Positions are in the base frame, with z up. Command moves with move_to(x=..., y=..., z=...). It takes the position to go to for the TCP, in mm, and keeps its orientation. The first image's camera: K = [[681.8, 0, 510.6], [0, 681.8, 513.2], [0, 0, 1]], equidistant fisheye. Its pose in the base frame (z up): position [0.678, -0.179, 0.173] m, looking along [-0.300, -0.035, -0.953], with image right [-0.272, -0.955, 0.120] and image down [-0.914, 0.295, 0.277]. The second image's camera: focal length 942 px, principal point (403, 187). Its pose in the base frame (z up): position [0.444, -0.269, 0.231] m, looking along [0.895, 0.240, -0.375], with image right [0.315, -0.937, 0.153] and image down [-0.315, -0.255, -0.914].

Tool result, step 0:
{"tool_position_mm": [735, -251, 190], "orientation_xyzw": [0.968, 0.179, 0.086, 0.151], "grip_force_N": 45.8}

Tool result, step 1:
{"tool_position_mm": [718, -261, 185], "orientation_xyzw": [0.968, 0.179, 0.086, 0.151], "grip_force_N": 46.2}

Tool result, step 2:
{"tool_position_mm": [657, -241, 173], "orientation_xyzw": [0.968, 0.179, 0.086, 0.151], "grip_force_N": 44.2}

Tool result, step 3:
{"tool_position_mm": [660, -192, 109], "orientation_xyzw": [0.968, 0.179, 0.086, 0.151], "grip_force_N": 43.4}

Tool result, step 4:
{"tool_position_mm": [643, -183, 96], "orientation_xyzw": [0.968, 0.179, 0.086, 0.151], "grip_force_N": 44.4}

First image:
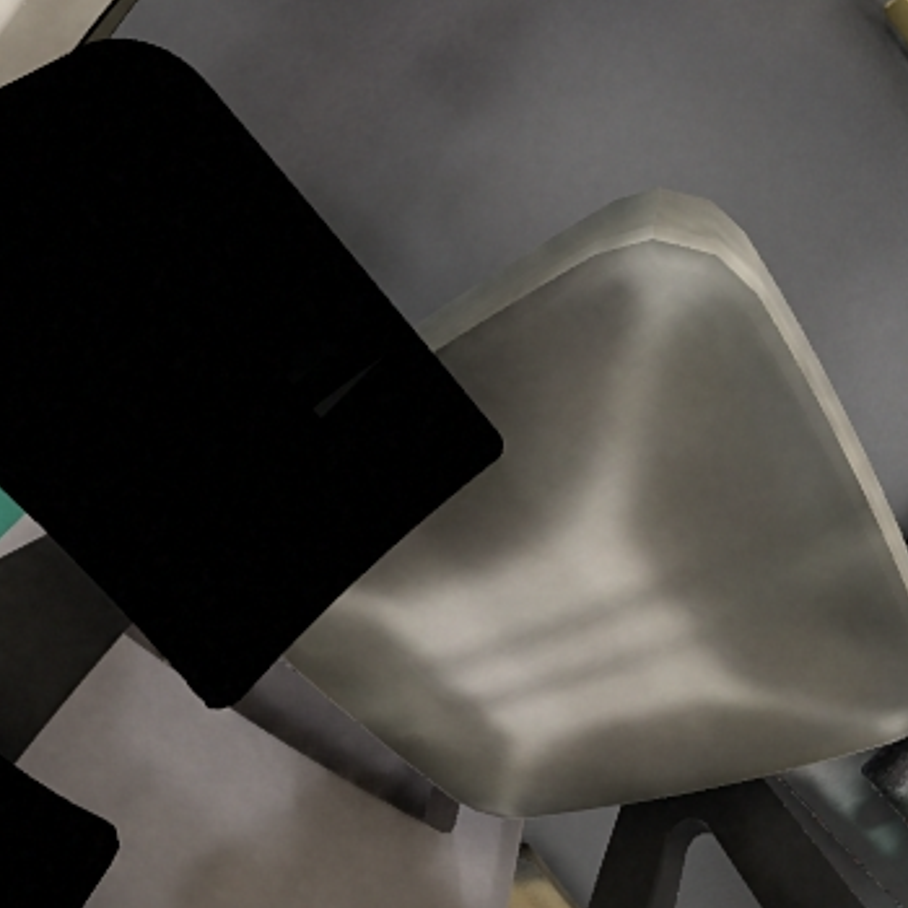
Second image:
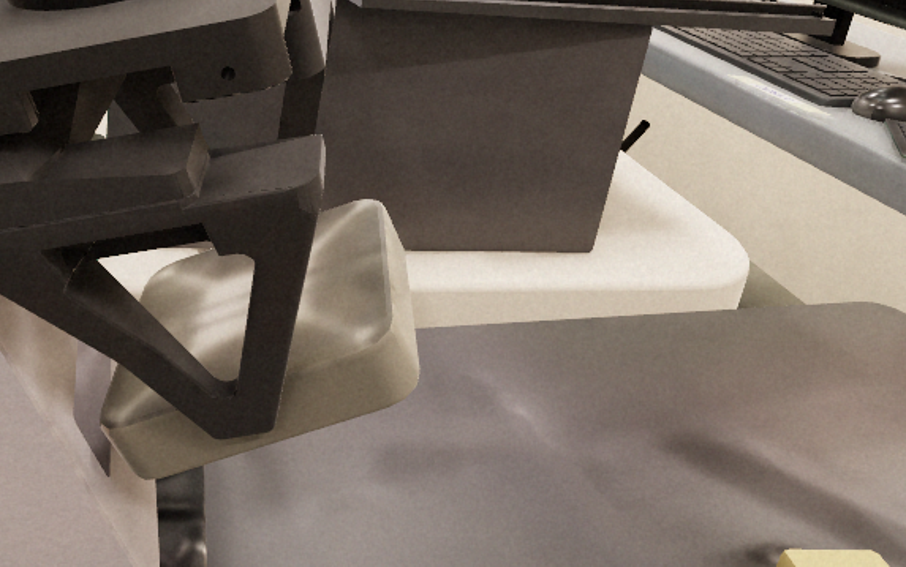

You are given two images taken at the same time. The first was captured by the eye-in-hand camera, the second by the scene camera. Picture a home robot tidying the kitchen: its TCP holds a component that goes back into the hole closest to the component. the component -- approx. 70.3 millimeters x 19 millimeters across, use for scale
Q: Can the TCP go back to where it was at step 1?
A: move_to(x=718, y=-261, z=185)
